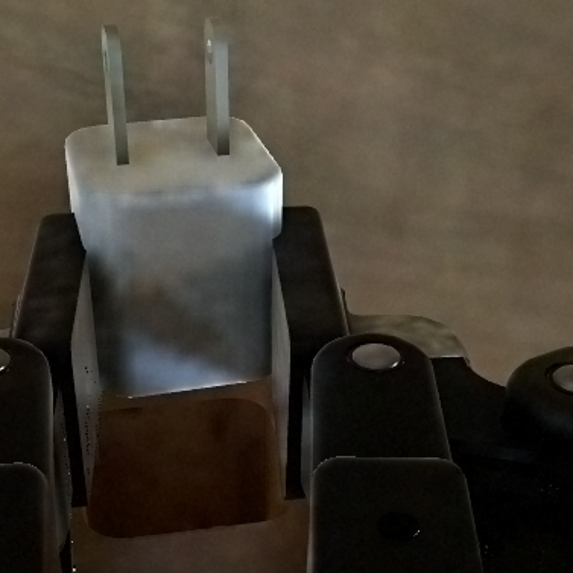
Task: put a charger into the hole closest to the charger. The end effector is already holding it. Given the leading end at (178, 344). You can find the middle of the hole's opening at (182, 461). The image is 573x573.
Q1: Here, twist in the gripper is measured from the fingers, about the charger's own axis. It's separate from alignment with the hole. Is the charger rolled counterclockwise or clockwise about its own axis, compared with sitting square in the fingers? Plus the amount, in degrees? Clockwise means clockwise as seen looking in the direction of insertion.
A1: Counterclockwise, 10.6 degrees

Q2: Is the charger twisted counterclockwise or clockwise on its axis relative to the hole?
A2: Counterclockwise

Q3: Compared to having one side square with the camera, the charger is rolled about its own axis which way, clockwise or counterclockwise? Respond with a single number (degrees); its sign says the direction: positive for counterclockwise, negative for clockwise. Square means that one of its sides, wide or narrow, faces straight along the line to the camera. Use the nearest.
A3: +9.1

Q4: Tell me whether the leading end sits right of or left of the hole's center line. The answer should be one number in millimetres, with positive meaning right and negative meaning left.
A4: +0.2

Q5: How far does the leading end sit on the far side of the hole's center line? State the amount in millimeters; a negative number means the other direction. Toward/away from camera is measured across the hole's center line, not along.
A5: +2.6

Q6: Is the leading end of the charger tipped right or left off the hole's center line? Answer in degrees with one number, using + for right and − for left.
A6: +0.3
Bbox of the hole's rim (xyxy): [75, 394, 303, 543]
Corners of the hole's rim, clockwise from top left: (75, 413), (262, 394), (303, 516), (85, 543)
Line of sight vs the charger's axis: 59.5 degrees
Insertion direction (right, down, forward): [0.00, 0.85, 0.53]
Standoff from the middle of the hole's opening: 18.6 mm
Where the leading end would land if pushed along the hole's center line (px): (183, 450)
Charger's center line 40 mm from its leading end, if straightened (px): (166, 59)
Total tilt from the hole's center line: 0.8 degrees
